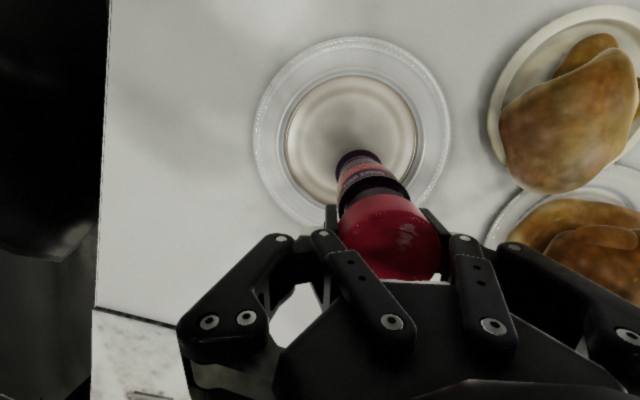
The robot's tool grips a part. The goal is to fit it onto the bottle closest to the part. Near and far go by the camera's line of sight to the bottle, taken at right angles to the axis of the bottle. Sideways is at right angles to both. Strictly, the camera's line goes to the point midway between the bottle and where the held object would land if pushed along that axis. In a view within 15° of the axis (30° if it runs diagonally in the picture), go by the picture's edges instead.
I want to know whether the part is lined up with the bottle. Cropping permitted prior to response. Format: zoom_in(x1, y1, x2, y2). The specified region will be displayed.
zoom_in(300, 130, 480, 310)
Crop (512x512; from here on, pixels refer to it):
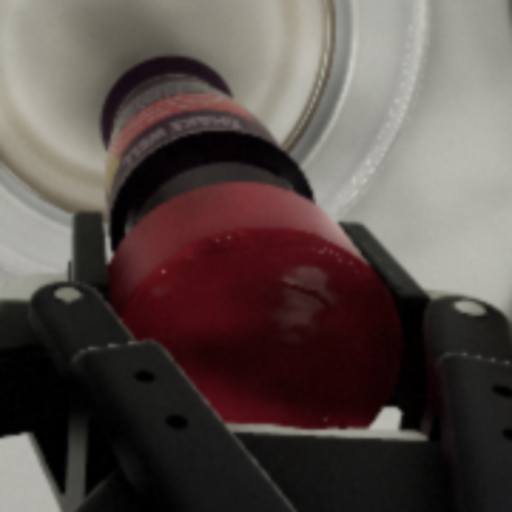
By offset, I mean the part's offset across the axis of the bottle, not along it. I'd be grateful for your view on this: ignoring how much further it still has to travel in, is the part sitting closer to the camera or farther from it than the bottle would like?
closer
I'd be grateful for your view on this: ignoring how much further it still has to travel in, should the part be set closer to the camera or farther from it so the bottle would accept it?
farther
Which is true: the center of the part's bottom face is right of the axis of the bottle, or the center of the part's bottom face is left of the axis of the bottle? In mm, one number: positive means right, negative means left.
-2
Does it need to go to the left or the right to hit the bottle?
right
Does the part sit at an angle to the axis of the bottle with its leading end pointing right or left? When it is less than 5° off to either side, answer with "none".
none
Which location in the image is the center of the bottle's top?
(220, 249)
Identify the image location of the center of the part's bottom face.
(229, 302)
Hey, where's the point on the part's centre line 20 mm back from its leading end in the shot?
(252, 361)
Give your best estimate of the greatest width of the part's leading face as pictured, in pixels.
262 px
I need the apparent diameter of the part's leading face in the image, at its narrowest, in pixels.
225 px
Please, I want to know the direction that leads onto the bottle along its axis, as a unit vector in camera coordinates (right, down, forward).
[0.02, -0.37, 0.93]
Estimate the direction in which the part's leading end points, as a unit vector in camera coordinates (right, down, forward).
[0.02, -0.37, 0.93]
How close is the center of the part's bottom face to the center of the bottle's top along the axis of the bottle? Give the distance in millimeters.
30 mm
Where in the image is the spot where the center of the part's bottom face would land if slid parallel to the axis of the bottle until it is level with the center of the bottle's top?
(204, 236)
